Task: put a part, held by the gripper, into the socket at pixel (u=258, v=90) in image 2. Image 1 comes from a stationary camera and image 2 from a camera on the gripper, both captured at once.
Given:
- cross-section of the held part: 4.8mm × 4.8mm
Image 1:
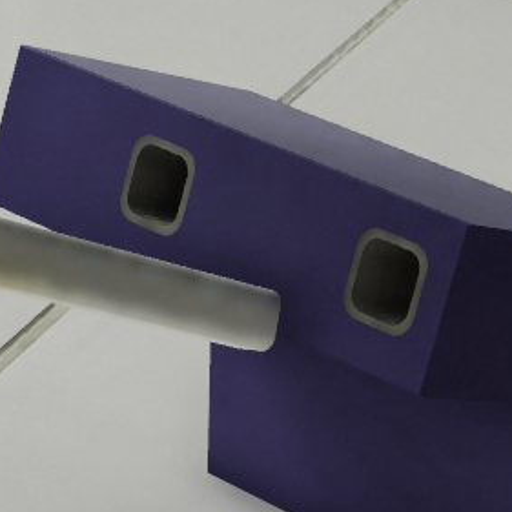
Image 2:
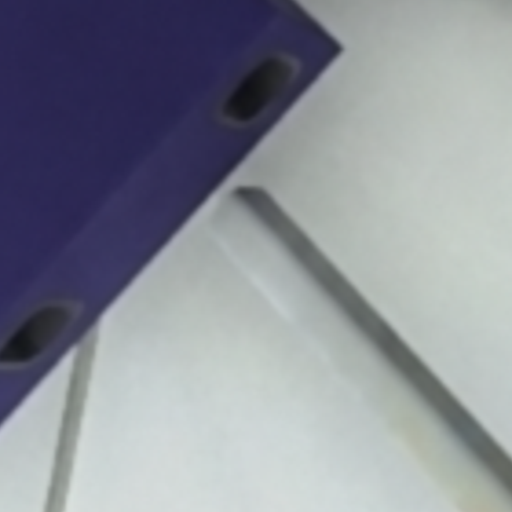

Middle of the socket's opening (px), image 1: (385, 281)
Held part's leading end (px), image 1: (254, 319)
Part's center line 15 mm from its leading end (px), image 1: (110, 282)
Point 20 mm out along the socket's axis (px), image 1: (189, 258)
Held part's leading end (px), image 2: (235, 209)
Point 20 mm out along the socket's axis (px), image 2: (436, 266)
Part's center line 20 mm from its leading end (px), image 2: (392, 381)
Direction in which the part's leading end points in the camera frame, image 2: [-0.69, -0.64, 0.35]
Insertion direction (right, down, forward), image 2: [-0.71, -0.66, 0.24]
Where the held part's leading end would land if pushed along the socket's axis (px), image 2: (214, 187)
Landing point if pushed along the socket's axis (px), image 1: (279, 321)
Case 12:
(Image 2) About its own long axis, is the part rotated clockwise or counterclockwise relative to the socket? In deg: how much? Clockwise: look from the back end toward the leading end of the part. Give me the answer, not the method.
13° counterclockwise
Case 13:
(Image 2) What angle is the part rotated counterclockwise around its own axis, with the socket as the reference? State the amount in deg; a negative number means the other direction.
13
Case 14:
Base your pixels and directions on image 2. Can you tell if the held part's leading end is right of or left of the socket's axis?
Left
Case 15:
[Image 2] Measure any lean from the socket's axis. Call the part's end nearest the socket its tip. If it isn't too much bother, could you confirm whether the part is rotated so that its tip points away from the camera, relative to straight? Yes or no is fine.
Yes
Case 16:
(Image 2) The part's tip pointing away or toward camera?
away
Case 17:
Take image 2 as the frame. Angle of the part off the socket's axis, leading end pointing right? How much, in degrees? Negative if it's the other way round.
1
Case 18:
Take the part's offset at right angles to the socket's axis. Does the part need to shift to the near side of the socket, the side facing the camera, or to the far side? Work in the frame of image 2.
near
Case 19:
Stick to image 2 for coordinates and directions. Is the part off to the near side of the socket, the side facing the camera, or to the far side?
far
